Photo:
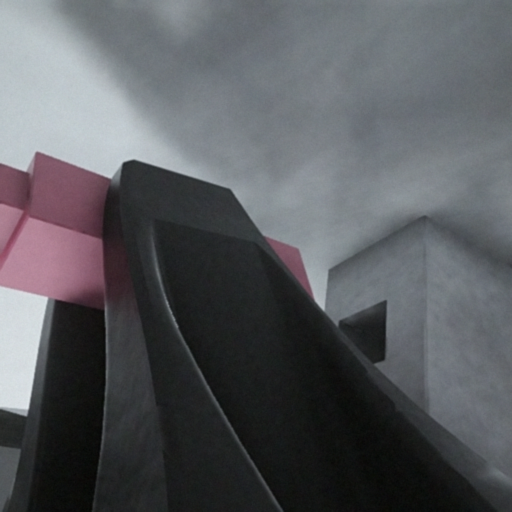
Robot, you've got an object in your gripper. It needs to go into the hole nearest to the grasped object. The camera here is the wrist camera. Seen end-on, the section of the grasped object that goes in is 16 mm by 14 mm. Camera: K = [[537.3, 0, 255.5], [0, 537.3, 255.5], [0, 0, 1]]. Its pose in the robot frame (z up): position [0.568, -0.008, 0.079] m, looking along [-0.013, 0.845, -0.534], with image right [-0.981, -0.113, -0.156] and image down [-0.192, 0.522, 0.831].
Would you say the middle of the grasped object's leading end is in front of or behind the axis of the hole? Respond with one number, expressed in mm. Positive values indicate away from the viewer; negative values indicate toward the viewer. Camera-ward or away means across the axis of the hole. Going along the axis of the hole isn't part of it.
-6

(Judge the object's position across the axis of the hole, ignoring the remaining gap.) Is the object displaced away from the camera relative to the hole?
No

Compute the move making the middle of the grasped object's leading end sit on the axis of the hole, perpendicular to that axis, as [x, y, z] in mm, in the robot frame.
[2.7, 5.4, -2.5]

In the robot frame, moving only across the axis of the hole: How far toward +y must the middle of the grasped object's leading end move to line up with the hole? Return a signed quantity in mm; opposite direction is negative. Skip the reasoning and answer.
5

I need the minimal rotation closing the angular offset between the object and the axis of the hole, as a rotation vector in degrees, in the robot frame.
[5, 10, 5]

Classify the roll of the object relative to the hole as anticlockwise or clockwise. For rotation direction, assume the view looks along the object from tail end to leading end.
anticlockwise

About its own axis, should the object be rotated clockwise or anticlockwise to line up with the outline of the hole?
clockwise

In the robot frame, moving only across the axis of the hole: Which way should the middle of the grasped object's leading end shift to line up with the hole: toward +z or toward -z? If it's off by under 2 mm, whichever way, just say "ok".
-z

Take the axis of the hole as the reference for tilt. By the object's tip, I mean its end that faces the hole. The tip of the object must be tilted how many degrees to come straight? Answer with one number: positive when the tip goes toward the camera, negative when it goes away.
+10°

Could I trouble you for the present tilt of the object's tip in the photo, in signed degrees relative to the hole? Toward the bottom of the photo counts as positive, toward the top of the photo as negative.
-6°

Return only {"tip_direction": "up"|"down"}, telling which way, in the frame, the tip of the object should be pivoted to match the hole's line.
{"tip_direction": "down"}
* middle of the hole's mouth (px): [360, 338]
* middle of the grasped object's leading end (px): [282, 298]
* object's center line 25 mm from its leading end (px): [173, 265]
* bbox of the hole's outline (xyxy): [334, 299, 387, 377]
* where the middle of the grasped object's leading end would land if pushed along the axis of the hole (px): [378, 342]
